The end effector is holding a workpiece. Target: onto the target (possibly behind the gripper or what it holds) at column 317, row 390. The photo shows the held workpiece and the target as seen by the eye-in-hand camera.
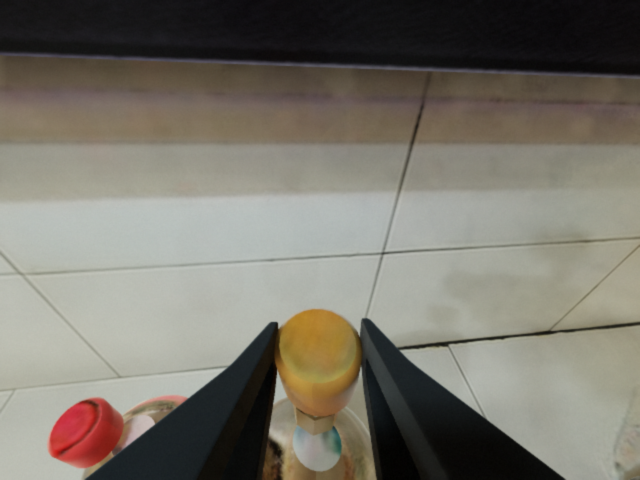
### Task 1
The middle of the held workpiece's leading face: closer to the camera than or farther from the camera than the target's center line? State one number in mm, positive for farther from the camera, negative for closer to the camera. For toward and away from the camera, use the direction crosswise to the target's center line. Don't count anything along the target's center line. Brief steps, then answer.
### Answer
Lower end at (319, 372), target at (317, 390)
Gap along the axis ≈ 36.6 mm
Pushed straight on, it lands at (316, 403)
Its miss has a component of 12.7 px closer to the camera
Scale that way ≈ 2.01 px/mm
Offset = 12.7 / 2.01 = 6.3 mm
Answer: -6.3

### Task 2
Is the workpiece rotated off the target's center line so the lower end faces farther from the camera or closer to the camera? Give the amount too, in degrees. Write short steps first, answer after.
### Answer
Lower end at (319, 372)
20 mm back along its center line: (321, 352)
If it were straight, that would be at (321, 350)
The difference has a component of 2.6 px closer to the camera
At about 2.42 px/mm, that's 2.6 / 2.42 = 1.1 mm
Its top leans asin(1.1 / 20) = 3° that way, so its lower end points farther from the camera
Answer: farther, 3 degrees

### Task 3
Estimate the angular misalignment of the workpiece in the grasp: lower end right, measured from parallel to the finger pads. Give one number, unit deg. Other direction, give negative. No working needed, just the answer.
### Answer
-2

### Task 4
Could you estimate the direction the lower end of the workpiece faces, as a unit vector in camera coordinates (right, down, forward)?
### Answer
[-0.03, 0.72, 0.69]

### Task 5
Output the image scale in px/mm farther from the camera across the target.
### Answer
1.9

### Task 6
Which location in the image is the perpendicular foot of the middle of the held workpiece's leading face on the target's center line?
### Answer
(320, 358)
